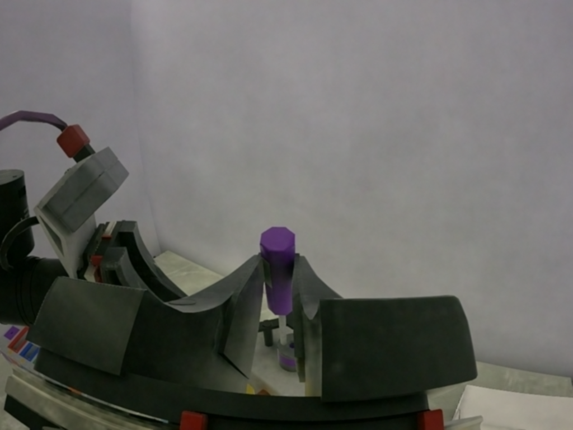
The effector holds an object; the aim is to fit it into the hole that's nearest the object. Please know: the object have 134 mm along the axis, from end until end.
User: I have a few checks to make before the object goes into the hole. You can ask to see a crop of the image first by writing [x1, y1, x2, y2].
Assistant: [220, 280, 320, 380]
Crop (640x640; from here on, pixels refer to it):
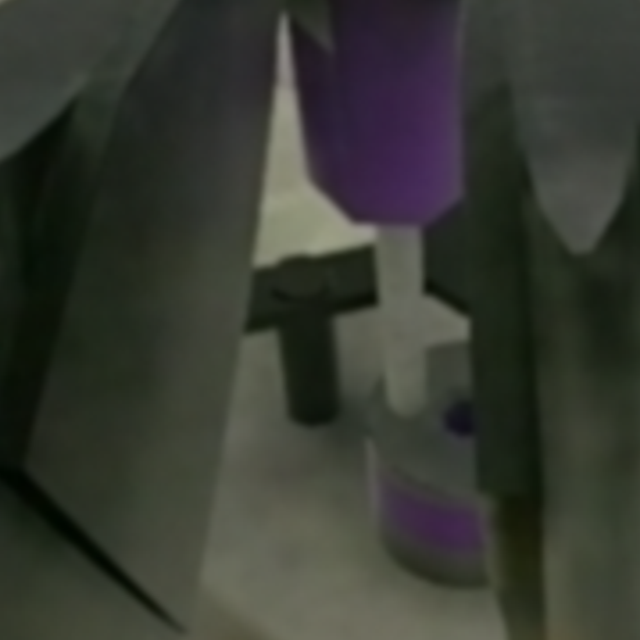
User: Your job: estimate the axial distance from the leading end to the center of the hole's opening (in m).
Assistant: 0.002 m
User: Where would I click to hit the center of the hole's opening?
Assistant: (468, 412)
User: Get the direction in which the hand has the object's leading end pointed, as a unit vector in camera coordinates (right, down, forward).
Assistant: [0.01, 0.75, 0.67]
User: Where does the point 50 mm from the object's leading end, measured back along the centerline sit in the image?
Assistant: (398, 245)
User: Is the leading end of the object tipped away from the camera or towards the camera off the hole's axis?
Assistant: away
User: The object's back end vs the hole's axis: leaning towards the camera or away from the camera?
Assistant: towards
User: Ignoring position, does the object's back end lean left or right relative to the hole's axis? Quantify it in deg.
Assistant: 0°
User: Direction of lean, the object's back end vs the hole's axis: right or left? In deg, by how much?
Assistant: 0°
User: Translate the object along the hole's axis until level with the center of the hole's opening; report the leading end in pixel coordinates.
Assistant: (408, 418)
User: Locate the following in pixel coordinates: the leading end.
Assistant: (407, 408)
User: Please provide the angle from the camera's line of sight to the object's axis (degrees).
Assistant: 22°
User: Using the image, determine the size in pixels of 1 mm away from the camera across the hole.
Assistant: 5.5
